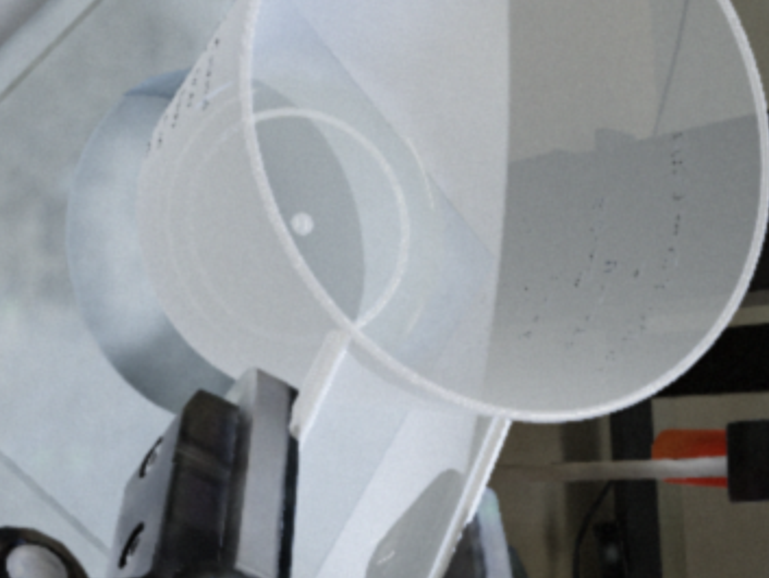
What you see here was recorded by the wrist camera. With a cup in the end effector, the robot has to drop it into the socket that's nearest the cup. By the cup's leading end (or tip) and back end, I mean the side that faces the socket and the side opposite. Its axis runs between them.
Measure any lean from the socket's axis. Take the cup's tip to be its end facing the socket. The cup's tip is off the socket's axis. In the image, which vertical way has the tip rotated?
Down
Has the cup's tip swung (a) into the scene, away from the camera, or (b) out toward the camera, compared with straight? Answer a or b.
a
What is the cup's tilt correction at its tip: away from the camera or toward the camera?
The tip needs 16° toward the camera.
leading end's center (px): (300,224)
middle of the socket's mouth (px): (230,242)
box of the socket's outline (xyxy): [66, 68, 364, 424]
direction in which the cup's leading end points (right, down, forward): [-0.43, 0.21, 0.88]
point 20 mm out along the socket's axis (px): (289,228)
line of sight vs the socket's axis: 36°
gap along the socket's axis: 23 mm
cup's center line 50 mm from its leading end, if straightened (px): (489,181)
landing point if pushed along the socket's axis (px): (231,240)
